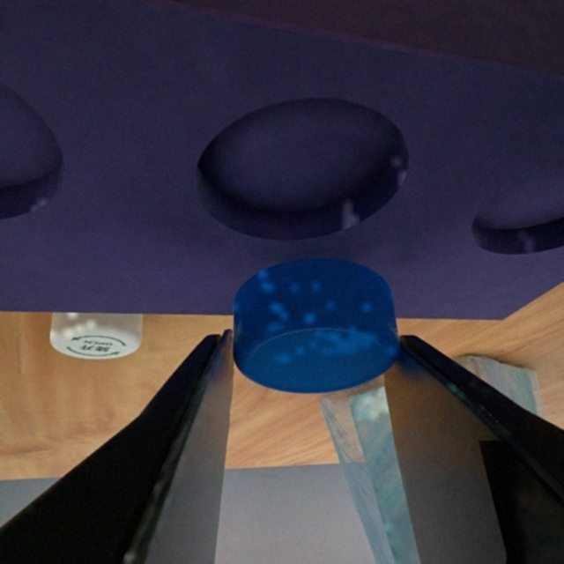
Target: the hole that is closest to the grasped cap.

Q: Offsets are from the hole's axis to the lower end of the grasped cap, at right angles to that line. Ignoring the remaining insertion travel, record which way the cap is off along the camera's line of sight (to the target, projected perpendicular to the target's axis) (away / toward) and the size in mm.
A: Away, 19 mm

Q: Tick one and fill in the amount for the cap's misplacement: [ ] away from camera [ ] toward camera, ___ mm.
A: Away from camera, 19 mm

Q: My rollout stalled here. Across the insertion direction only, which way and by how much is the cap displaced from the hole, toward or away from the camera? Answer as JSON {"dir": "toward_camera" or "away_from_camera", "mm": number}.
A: {"dir": "away_from_camera", "mm": 19}

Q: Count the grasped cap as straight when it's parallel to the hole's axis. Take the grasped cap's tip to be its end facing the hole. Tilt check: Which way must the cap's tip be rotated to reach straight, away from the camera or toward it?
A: The tip must be rotated 9° toward the camera.

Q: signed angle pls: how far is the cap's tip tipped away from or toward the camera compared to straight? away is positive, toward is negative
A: +9°

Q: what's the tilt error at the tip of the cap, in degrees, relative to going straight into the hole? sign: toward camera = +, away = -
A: -9°

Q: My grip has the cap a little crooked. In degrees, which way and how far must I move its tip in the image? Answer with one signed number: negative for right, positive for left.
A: 3°
